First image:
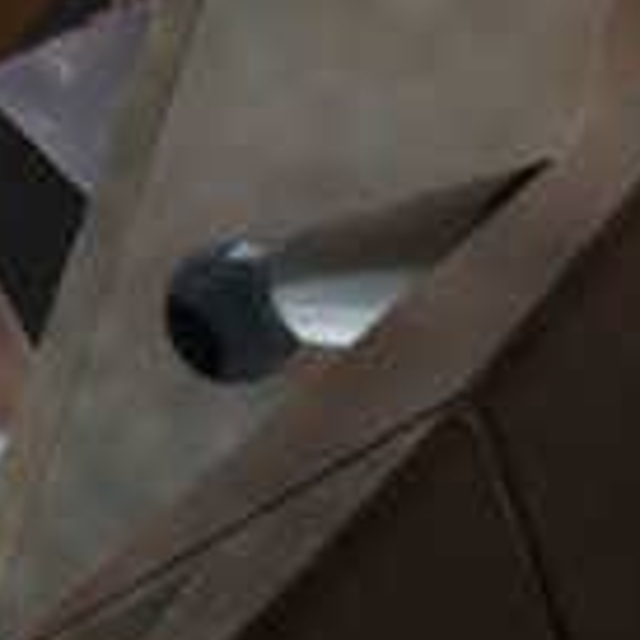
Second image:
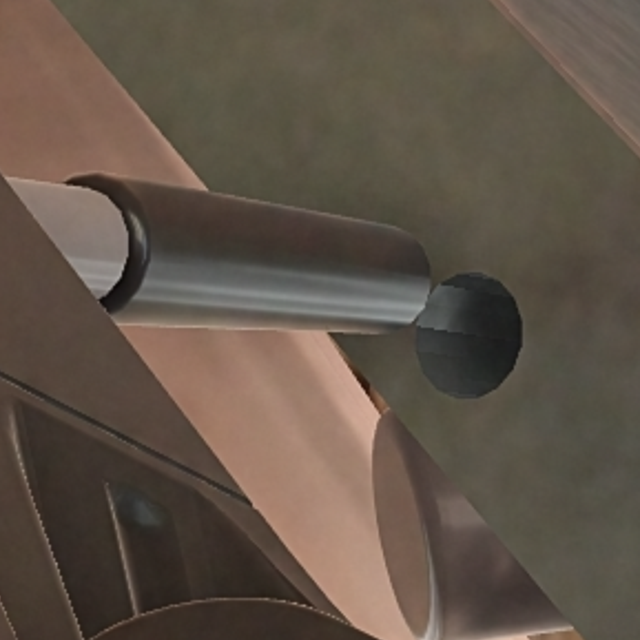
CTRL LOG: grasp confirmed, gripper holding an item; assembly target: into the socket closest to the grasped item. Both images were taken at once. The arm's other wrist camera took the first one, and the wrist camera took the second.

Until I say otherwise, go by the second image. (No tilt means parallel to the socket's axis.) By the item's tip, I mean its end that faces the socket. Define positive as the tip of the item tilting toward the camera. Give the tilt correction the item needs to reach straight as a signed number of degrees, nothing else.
7
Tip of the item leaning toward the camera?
No
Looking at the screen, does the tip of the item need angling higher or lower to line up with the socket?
Lower
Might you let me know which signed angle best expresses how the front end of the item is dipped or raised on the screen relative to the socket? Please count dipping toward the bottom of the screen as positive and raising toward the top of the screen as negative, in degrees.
-2°
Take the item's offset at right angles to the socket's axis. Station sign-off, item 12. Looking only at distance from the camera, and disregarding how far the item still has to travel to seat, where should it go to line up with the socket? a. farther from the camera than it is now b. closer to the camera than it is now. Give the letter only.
a
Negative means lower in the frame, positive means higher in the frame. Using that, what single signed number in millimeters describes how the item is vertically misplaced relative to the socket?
+3 mm
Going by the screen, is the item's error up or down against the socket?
The error is up on the screen.
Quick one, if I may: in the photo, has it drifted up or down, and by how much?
Up, 3 mm
